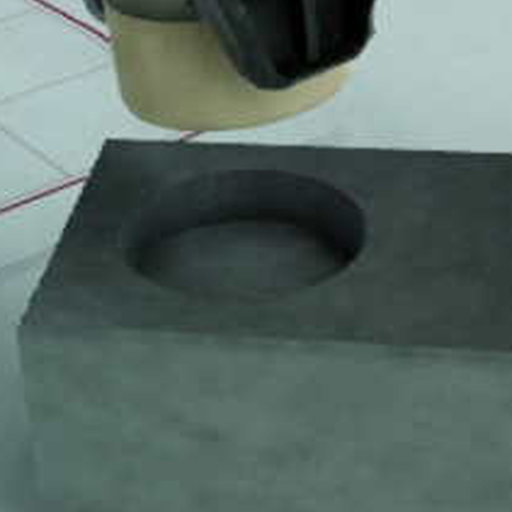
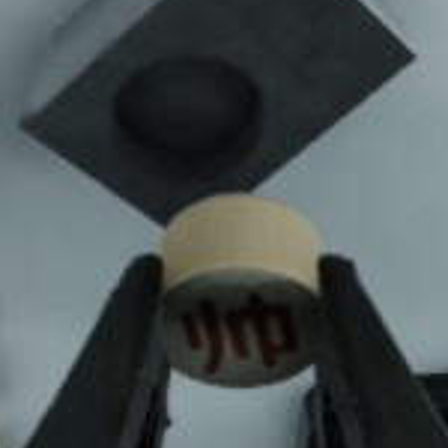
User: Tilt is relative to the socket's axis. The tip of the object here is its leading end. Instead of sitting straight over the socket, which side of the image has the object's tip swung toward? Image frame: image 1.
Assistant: Right
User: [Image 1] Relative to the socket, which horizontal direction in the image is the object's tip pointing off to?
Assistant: Right
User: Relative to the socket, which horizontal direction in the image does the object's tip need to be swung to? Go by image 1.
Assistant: Left
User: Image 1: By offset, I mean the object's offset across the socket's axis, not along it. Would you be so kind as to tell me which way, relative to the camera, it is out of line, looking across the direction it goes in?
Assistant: Toward the camera
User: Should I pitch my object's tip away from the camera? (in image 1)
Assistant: Yes.
